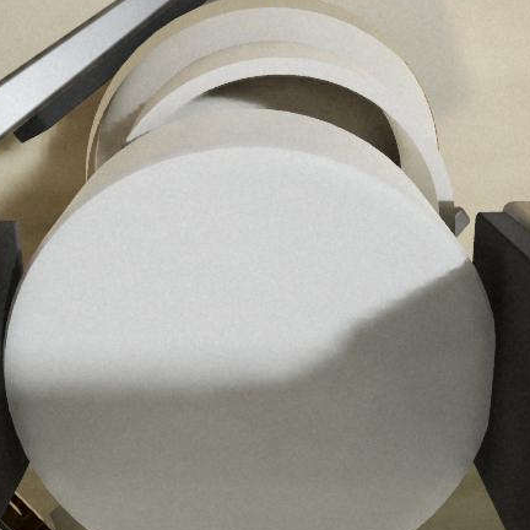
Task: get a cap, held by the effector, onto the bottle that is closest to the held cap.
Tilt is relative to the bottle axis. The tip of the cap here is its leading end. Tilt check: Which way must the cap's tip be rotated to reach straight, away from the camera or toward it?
The tip must be rotated 2° toward the camera.
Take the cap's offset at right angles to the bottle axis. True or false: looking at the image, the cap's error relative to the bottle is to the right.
False
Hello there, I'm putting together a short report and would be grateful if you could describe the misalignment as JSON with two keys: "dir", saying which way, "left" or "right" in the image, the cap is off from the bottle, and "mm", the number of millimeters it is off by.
{"dir": "left", "mm": 4.4}
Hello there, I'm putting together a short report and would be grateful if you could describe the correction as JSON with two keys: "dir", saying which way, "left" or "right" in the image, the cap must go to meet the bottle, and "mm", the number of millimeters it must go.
{"dir": "right", "mm": 4.4}
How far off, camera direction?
7.8 mm too far from the camera.
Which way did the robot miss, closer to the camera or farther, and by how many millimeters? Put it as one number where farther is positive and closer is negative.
+7.8 mm
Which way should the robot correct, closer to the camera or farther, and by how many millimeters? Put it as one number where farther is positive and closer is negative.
-7.8 mm
